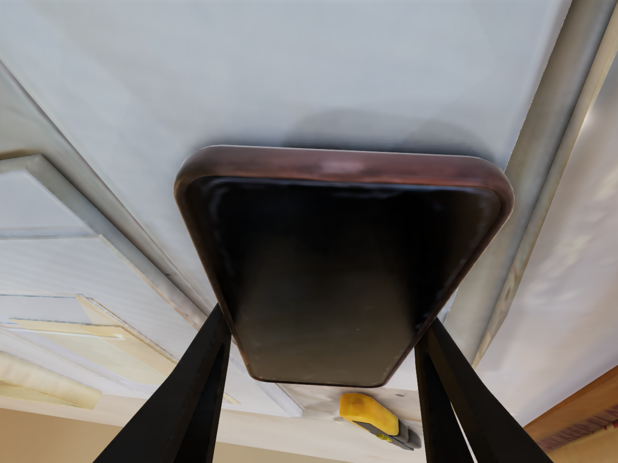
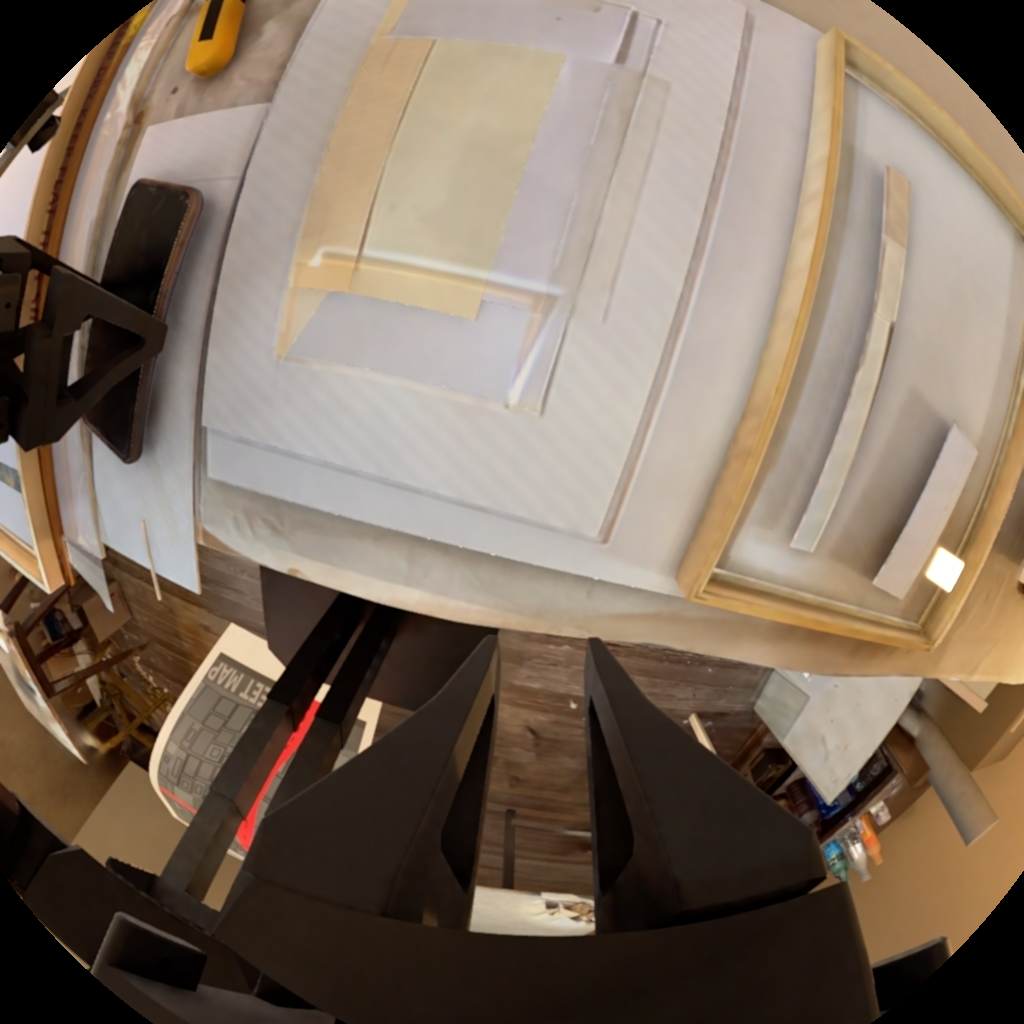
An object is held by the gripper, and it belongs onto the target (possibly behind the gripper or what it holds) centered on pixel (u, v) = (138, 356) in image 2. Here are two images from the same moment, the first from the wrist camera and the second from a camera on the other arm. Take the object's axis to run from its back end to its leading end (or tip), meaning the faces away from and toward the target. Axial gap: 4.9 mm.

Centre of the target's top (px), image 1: [306, 267]
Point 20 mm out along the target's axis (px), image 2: [111, 361]
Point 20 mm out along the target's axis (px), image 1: [297, 320]
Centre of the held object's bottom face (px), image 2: [131, 318]
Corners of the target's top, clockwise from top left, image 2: [143, 126], [273, 101], [200, 599], [101, 542]
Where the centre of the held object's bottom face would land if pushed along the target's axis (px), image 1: [326, 297]
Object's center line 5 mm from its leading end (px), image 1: [324, 320]
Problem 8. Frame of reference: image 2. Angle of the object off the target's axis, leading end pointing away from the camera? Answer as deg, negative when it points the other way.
-5
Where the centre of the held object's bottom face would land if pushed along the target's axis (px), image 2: [138, 318]
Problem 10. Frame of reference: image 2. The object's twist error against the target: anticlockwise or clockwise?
The twist error is clockwise.
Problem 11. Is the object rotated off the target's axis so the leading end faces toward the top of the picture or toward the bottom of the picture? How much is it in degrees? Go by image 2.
Down, 1°
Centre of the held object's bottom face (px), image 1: [324, 308]
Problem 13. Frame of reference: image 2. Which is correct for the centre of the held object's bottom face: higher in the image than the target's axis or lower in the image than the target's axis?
Higher
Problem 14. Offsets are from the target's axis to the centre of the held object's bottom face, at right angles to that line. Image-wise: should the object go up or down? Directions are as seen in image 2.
Down
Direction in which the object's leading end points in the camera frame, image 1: [0.05, -0.76, 0.64]
